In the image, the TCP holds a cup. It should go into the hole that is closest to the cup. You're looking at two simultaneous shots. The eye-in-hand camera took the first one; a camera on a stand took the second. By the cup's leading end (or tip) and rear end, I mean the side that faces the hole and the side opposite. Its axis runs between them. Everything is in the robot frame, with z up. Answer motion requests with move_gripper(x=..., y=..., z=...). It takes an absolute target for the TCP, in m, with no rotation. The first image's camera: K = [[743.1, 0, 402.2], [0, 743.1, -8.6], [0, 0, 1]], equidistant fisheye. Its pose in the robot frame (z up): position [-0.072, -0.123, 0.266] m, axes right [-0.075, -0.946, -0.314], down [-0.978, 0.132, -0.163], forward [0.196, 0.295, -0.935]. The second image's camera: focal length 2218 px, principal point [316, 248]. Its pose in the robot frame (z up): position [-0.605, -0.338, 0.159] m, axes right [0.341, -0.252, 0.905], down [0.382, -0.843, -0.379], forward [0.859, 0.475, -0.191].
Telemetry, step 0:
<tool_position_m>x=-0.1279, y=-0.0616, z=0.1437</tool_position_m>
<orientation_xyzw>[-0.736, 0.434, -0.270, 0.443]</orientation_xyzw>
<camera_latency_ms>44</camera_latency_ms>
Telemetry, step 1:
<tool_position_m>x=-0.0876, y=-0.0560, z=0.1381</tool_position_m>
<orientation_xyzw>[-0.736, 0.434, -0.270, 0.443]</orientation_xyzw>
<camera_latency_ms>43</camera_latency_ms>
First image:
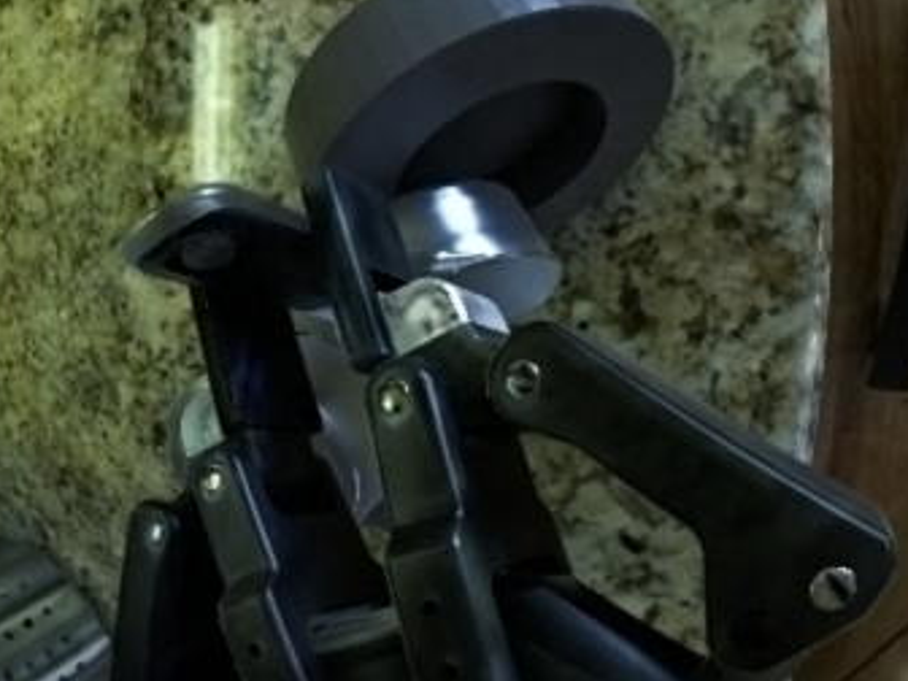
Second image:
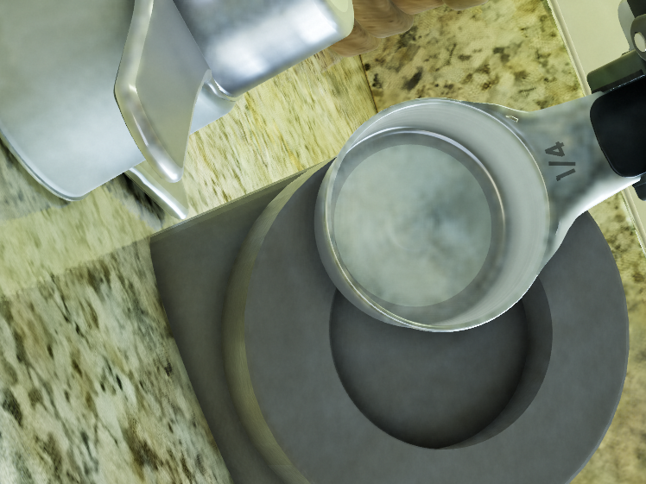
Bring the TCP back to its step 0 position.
move_gripper(x=-0.1279, y=-0.0616, z=0.1437)
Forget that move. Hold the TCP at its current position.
move_gripper(x=-0.0876, y=-0.0560, z=0.1381)
